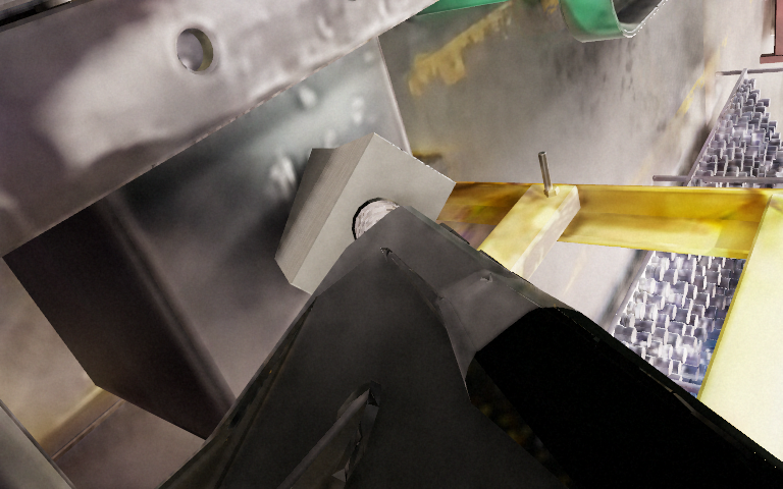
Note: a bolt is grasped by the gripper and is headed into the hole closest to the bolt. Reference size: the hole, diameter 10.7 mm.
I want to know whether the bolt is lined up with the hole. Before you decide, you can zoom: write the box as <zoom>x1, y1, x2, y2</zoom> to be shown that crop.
<zoom>340, 160, 450, 270</zoom>
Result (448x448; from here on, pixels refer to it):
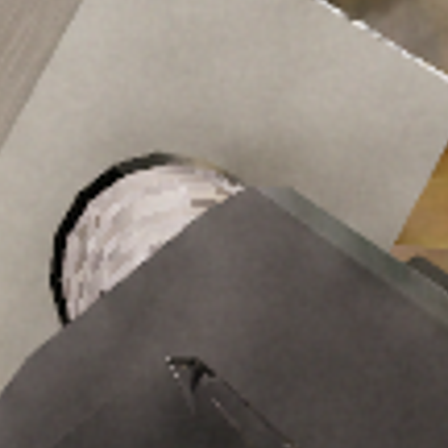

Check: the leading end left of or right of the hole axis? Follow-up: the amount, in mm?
0.4 mm left

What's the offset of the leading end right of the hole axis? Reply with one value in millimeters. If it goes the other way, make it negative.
-0.4

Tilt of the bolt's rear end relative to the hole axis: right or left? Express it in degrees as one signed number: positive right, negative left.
-8

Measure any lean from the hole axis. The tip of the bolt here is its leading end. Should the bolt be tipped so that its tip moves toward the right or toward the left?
Its tip should move toward the left.

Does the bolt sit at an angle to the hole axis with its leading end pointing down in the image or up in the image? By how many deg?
12 degrees up

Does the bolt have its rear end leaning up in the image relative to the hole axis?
no

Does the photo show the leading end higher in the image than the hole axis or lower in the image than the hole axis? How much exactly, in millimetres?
0.3 mm higher
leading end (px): (170, 267)
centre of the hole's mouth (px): (167, 271)
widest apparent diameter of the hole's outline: 241 px
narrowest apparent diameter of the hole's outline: 228 px
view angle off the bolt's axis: 16 degrees
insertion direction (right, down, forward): [-0.25, -0.09, 0.96]
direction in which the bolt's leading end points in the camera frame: [-0.12, -0.29, 0.95]
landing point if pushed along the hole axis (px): (157, 264)
